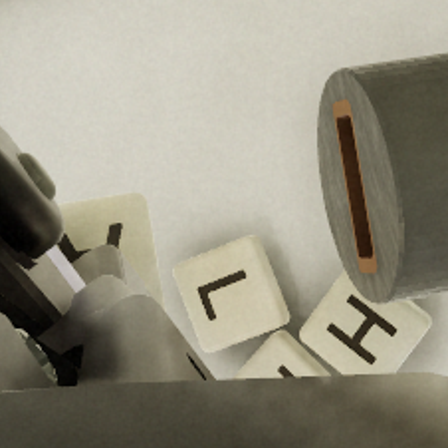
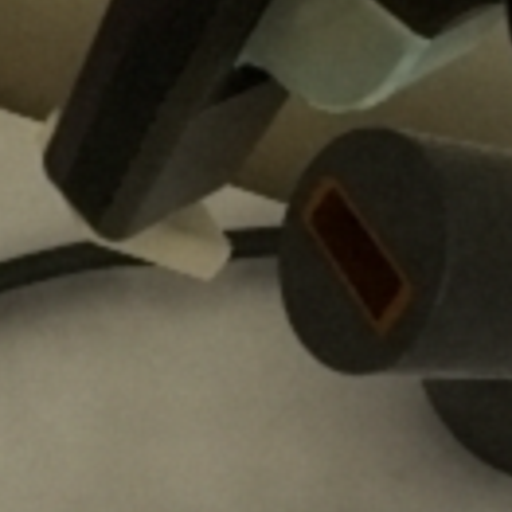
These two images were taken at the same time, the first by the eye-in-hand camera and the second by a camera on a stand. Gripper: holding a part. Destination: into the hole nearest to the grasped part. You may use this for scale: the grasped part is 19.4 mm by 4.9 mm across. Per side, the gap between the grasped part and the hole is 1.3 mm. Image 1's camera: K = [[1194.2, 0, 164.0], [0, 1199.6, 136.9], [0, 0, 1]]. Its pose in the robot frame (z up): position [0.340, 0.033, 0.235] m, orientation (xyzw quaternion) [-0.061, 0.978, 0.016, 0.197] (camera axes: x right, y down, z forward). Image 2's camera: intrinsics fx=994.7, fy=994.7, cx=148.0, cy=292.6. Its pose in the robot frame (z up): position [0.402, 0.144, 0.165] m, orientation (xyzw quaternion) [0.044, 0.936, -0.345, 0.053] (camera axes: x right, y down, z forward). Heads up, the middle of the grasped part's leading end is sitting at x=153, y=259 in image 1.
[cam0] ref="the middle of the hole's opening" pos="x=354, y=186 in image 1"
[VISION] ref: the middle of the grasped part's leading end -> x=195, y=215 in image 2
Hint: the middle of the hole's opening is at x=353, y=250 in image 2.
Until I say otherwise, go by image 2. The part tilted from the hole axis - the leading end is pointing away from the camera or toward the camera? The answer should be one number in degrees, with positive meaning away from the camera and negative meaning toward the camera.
+9
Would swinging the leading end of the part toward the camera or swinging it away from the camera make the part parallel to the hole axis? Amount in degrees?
9 degrees toward
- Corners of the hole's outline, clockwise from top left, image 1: x=335, y=117, x=350, y=112, x=374, y=258, x=358, y=257
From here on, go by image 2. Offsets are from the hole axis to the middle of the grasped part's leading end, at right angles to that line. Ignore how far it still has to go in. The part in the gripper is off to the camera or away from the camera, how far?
To the camera, 9 mm.
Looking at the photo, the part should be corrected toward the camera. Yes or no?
No
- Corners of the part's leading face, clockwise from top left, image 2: x=177, y=153, x=240, y=253, x=214, y=284, x=155, y=182
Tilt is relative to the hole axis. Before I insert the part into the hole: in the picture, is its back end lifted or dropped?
Lifted
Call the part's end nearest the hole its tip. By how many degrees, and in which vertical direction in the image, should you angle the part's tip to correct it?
11° up
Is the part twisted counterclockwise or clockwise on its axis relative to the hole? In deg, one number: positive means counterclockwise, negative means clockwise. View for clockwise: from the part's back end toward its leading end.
+2
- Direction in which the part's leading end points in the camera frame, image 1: [0.91, -0.12, 0.39]
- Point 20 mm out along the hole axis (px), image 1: x=227, y=207
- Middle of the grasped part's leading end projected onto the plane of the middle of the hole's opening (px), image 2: x=398, y=238
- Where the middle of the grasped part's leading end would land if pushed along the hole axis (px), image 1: x=375, y=222
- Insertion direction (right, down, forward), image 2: [0.86, 0.05, 0.50]
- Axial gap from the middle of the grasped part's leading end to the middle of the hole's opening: 3.3 cm
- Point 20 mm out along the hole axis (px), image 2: x=241, y=239
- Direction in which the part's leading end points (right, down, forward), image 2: [0.74, 0.23, 0.63]
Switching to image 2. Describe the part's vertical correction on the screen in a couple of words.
Move it down
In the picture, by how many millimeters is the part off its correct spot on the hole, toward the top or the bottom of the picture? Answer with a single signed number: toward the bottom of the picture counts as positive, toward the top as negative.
-2 mm
